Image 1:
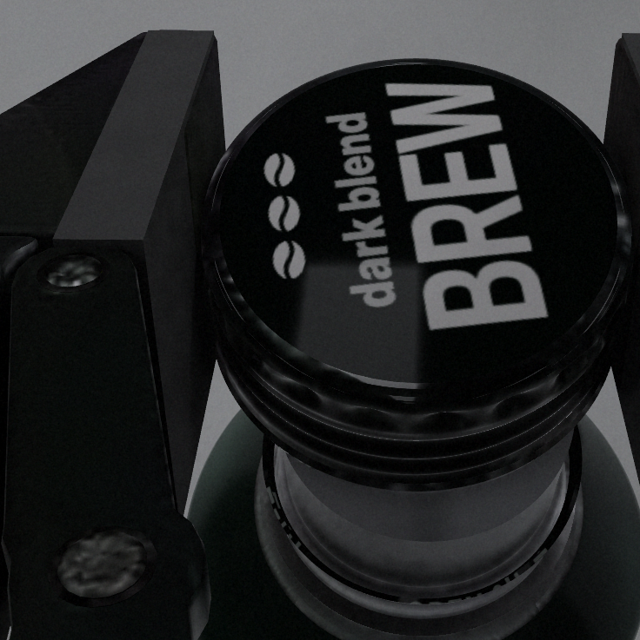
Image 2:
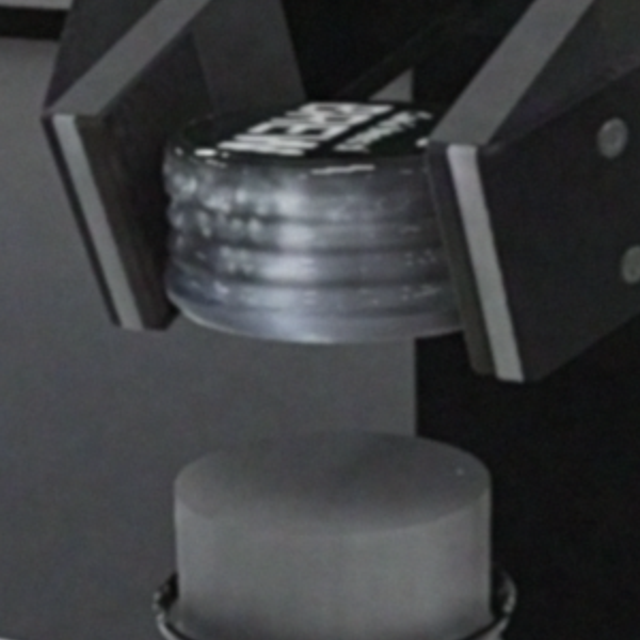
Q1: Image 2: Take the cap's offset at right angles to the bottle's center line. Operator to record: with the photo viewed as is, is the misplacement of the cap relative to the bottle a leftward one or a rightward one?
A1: Rightward

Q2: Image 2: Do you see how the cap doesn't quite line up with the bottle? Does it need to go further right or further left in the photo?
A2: It needs to go further left.
